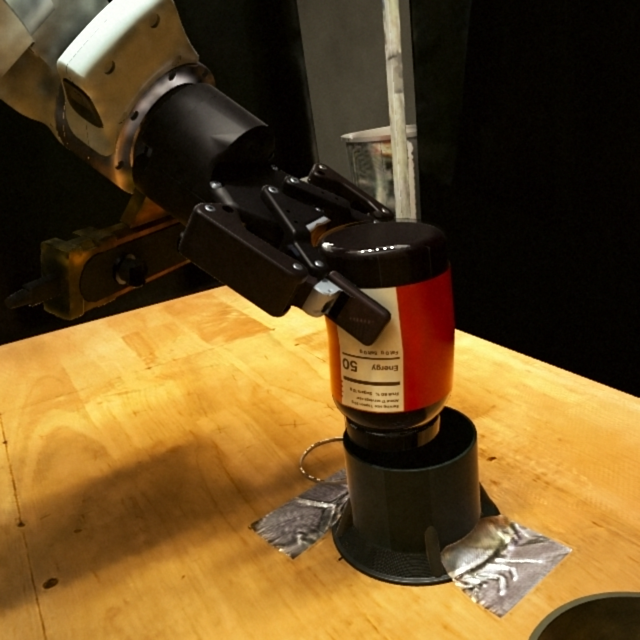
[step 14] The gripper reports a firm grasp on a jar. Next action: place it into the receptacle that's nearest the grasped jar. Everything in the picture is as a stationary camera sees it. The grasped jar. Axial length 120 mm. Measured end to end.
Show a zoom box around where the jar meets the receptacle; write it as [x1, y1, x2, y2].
[220, 180, 600, 560]
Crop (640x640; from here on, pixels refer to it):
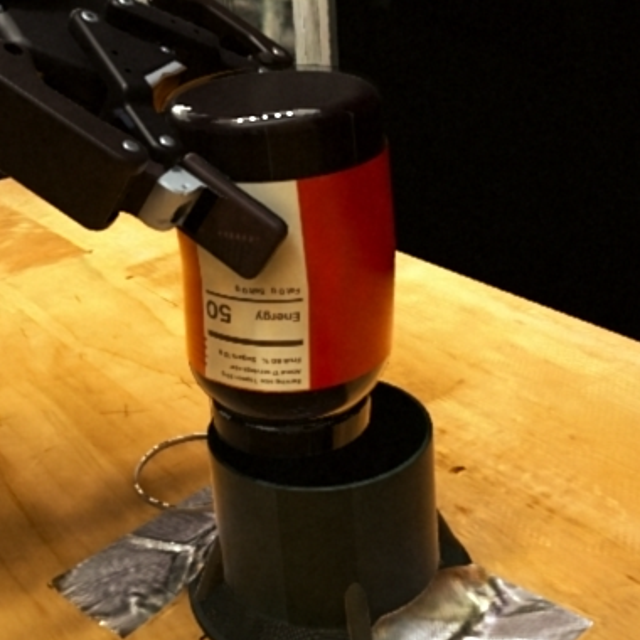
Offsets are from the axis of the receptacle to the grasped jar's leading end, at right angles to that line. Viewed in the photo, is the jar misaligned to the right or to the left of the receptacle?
Left
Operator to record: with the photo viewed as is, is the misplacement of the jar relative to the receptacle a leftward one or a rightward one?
Leftward
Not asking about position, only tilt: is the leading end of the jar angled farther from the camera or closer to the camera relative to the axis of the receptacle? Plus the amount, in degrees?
Farther, 0.6 degrees
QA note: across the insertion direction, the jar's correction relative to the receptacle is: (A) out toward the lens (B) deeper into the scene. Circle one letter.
A
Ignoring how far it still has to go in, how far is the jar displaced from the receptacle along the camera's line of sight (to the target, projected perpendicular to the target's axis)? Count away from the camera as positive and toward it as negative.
+2 mm
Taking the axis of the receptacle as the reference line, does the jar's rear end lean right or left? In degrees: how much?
Right, 0.9 degrees
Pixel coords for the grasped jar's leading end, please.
[289, 414]
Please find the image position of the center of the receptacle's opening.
[317, 425]
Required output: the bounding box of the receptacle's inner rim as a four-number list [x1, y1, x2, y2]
[211, 374, 427, 486]
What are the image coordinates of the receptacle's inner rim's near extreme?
[324, 486]
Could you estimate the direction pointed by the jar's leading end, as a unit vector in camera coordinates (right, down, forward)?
[0.10, 0.93, 0.35]
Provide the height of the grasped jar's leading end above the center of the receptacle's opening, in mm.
4 mm
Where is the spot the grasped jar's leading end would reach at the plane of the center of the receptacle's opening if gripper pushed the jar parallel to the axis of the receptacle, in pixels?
[290, 424]
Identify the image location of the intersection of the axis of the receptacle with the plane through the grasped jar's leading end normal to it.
[316, 416]
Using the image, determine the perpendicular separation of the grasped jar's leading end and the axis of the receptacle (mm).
10 mm
